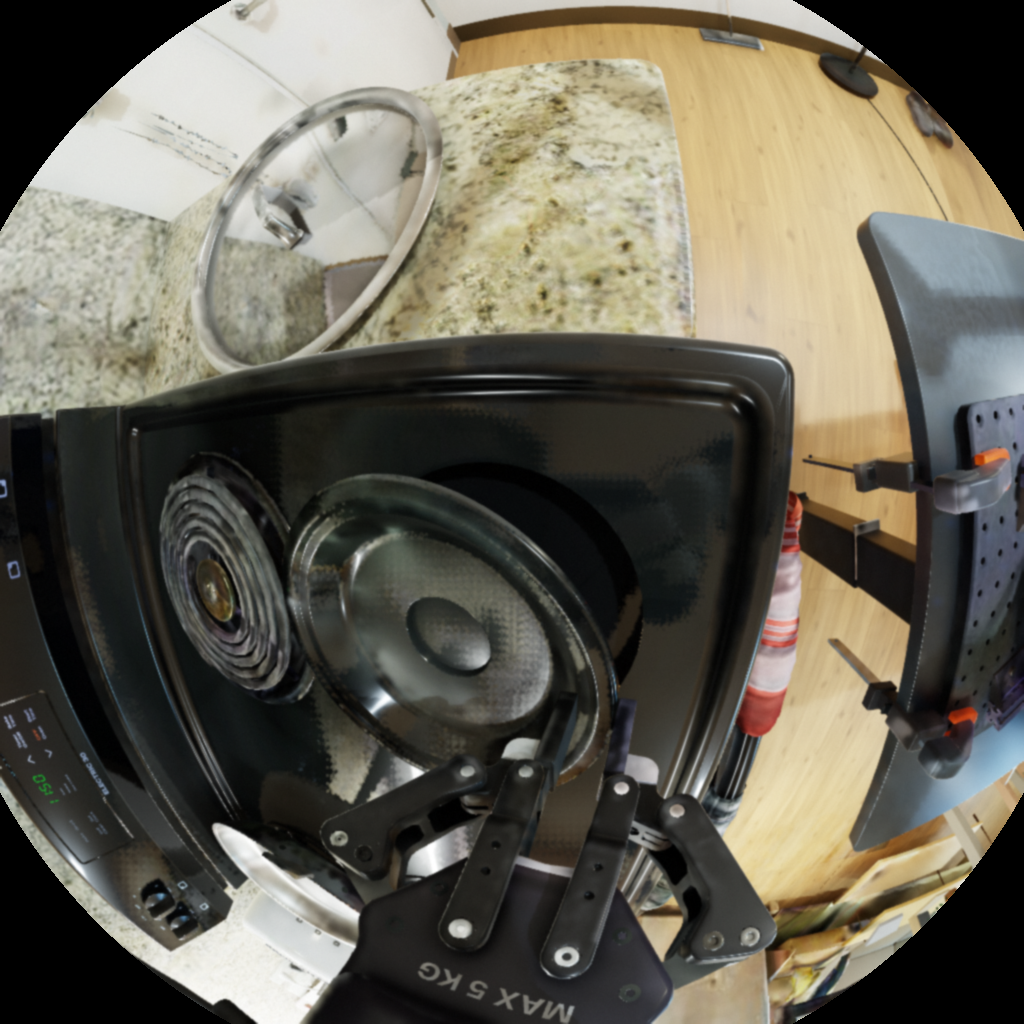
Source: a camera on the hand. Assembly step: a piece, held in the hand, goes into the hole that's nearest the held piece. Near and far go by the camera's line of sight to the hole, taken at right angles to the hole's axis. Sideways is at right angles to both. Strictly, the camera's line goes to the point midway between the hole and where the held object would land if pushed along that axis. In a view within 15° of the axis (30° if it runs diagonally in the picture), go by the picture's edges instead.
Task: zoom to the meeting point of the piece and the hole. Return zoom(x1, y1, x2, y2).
zoom(250, 250, 760, 760)
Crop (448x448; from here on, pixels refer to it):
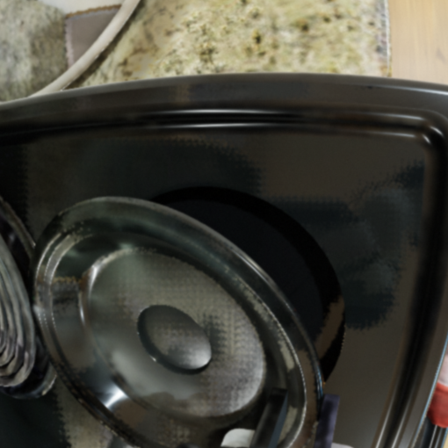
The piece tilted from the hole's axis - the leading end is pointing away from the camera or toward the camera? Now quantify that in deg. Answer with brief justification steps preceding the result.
Leading end at (176, 337)
30 mm back along its center line: (151, 366)
If it were straight, that would be at (154, 361)
The difference has a component of 7.0 px away from the camera
At about 1.34 px/mm, that's 7.0 / 1.34 = 5.2 mm
Its back end leans asin(5.2 / 30) = 10° that way, so its leading end points toward the camera
=> Toward, 10°
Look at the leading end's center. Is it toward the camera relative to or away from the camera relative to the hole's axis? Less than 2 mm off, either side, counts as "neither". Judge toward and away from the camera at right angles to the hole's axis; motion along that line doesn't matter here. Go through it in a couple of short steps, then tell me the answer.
Leading end at (176, 337), hole at (207, 322)
Gap along the axis ≈ 17.5 mm
Pushed straight in, it lands at (186, 325)
Its miss has a component of 15.9 px away from the camera
Scale that way ≈ 1.31 px/mm
Offset = 15.9 / 1.31 = 12.1 mm
=> Away
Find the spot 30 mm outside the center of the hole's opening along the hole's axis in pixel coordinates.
(190, 343)
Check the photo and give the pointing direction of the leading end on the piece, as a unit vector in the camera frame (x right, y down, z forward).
[0.34, -0.31, 0.89]
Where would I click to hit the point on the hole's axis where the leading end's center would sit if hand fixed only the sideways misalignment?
(198, 334)
